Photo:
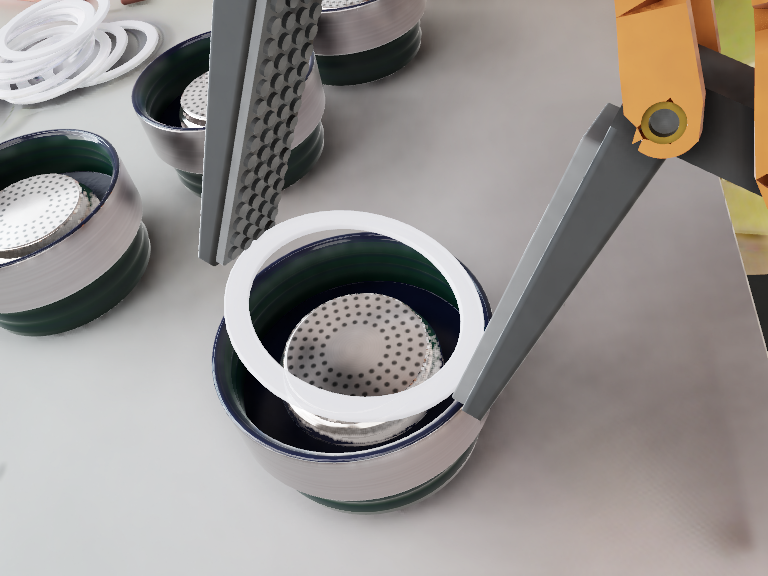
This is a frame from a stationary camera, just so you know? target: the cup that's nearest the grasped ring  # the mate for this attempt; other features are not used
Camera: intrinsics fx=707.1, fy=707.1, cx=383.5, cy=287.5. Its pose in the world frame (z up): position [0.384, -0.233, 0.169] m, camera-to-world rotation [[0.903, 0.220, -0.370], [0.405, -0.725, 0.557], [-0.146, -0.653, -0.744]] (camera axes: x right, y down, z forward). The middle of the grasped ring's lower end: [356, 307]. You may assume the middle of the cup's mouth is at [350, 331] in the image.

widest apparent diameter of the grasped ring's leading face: 260 px
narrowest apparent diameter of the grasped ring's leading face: 205 px
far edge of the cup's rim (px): [324, 241]
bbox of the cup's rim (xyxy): [217, 235, 486, 454]
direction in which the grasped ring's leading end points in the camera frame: [-0.17, 0.63, 0.76]
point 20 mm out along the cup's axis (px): [333, 276]
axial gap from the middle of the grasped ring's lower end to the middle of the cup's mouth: 9.9 mm
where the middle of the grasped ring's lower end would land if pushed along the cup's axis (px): [363, 333]
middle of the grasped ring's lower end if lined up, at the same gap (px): [342, 305]

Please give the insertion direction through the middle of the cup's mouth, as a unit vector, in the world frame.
[0.00, 0.00, -1.00]

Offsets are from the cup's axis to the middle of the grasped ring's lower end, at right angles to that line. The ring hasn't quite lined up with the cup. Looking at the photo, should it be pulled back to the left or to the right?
It should be pulled back to the left.

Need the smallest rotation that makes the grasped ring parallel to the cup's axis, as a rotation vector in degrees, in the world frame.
[6, -17, 0]

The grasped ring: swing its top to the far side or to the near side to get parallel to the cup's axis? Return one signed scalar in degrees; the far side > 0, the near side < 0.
6

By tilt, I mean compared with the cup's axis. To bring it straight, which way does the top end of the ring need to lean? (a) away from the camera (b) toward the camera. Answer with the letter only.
a

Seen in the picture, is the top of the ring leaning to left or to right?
right

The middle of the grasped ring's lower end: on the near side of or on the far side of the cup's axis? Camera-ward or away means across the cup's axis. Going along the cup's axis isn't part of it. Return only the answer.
near side

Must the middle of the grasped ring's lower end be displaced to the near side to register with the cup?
no

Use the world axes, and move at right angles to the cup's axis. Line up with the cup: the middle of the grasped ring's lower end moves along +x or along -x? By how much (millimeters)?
3.5 mm -x
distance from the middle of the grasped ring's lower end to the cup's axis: 3.5 mm
